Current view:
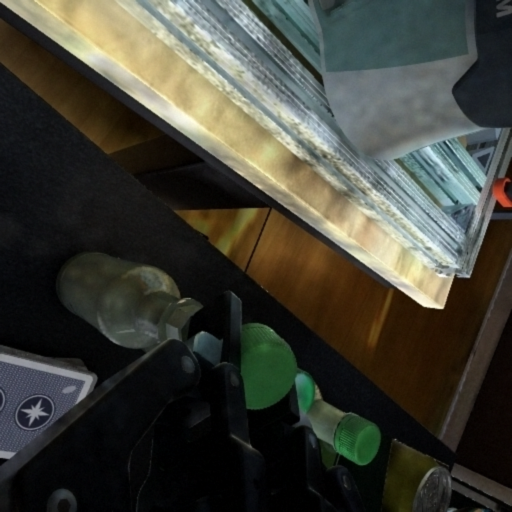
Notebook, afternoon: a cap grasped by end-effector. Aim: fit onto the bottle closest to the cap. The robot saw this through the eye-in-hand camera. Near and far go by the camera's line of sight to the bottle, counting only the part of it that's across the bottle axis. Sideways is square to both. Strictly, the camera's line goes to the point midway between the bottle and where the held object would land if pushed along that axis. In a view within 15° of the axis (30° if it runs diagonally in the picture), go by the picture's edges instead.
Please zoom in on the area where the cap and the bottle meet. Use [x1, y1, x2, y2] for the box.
[130, 260, 310, 440]
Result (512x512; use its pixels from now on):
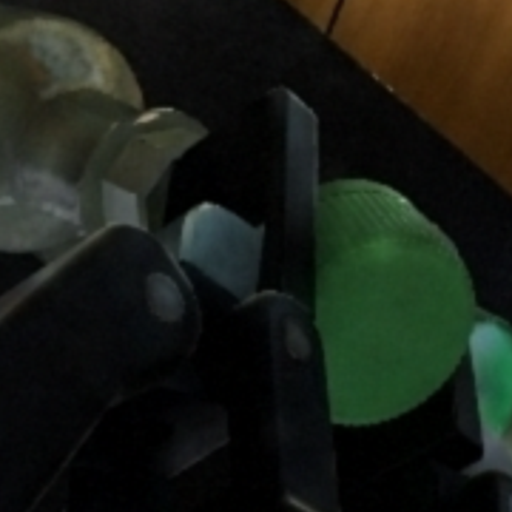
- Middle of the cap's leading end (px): [335, 271]
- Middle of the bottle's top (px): [195, 208]
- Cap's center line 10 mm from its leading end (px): [364, 310]
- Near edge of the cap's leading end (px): [257, 231]
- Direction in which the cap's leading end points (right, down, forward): [-0.37, -0.28, 0.89]

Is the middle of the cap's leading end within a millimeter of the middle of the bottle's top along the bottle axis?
No
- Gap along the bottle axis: 36.8 mm
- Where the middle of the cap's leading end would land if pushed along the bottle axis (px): [195, 207]

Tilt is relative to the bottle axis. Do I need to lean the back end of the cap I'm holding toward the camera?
No.

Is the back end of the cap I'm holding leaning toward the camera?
Yes.
